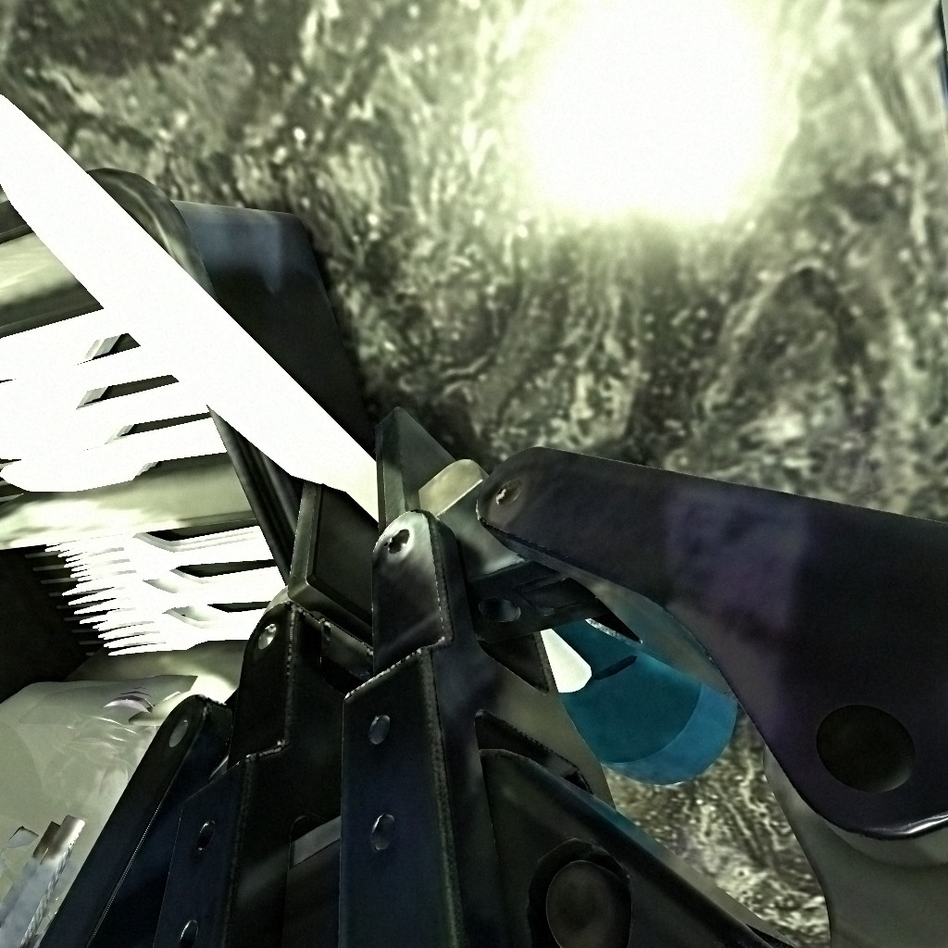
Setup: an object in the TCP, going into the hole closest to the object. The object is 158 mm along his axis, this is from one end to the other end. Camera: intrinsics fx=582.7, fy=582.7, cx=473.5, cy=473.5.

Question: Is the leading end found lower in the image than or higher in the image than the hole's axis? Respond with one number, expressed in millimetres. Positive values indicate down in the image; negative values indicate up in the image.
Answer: 8.2
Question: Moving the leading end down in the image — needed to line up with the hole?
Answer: no
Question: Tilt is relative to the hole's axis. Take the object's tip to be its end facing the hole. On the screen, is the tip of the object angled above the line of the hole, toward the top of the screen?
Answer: No
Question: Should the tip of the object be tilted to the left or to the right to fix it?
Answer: The tip should be tilted to the left.
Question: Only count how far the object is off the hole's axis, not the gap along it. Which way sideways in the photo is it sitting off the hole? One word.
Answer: left
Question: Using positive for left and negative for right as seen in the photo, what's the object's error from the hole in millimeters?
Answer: +4.7 mm
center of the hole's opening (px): (615,668)
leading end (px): (578,687)
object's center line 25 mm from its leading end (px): (519,633)
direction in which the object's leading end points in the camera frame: [0.63, 0.66, 0.42]
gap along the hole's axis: 14.1 mm
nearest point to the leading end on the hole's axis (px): (591,651)
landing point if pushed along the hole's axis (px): (603,702)
